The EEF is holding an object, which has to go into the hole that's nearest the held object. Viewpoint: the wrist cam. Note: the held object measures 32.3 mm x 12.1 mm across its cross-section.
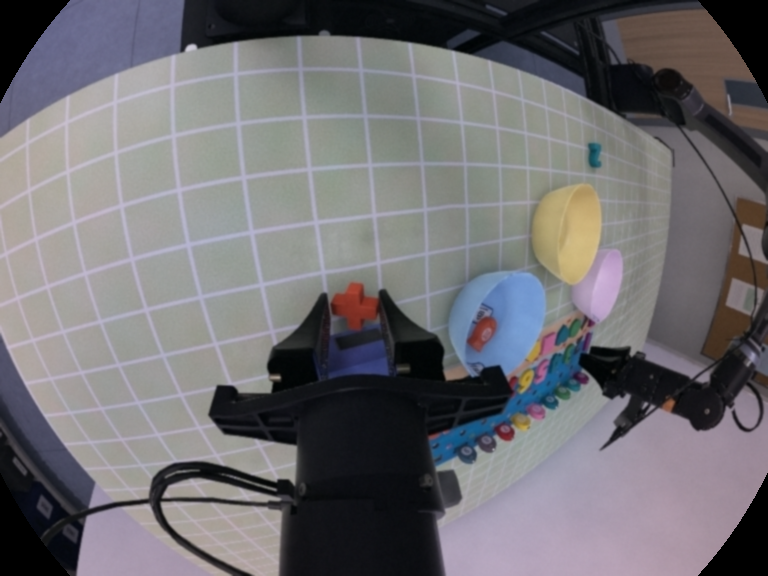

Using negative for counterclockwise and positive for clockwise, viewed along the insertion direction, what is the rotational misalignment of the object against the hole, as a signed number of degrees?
+35.5°
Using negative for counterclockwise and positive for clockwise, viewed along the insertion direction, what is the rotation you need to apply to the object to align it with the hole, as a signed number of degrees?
-35.5°
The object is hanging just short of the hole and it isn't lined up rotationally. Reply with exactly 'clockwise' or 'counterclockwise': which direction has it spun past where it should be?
clockwise
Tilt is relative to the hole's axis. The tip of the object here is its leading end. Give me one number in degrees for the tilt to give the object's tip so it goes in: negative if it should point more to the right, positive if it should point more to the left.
+3.7°
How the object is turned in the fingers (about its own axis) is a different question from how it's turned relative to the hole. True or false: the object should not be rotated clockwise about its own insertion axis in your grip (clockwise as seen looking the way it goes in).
True
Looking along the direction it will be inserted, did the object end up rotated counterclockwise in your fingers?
No
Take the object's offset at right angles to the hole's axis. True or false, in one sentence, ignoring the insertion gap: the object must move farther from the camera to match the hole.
False, it must not move farther from the camera.
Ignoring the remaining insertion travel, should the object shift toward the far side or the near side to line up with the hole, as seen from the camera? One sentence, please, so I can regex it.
It should shift toward the near side.
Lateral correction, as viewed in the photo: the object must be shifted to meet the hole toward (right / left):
Right
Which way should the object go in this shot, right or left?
It should go right.
